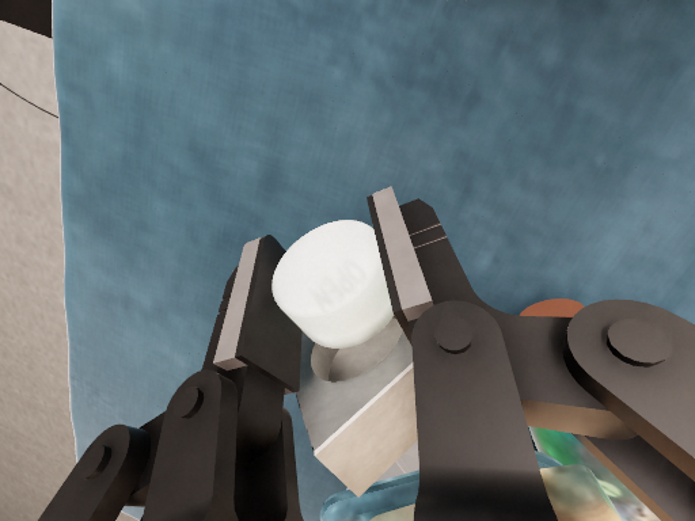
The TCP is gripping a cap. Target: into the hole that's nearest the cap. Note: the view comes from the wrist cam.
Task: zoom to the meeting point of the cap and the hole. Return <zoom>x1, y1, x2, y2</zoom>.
<zoom>290, 240, 510, 460</zoom>
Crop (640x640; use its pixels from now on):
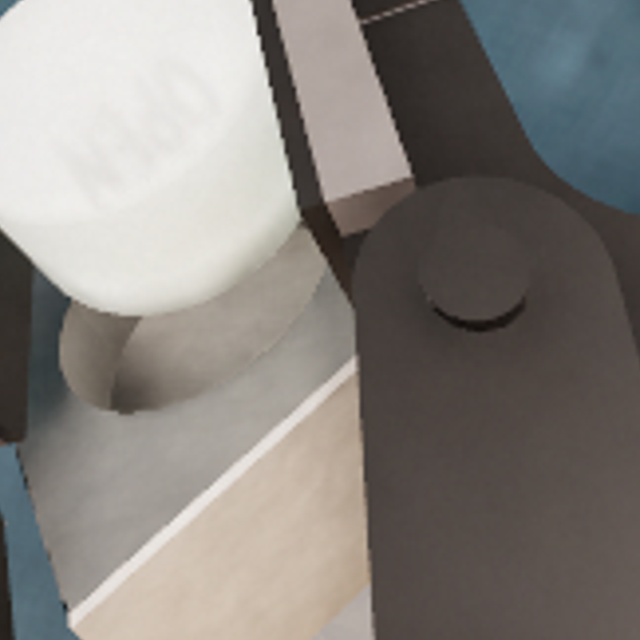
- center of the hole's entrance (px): (190, 274)
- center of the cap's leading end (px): (170, 167)
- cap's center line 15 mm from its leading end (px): (101, 70)
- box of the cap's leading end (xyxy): [32, 47, 324, 316]
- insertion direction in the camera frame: [0.52, 0.77, 0.36]
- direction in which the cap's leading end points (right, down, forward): [0.40, 0.64, 0.66]
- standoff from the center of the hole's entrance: 10.9 mm
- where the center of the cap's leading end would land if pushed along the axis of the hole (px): (225, 245)
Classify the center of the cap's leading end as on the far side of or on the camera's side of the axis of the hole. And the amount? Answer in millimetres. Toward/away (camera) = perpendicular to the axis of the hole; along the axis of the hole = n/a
far side, 0.3 mm
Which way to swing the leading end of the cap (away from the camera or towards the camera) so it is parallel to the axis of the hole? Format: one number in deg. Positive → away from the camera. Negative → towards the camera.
-20
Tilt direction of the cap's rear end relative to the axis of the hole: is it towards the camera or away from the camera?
towards
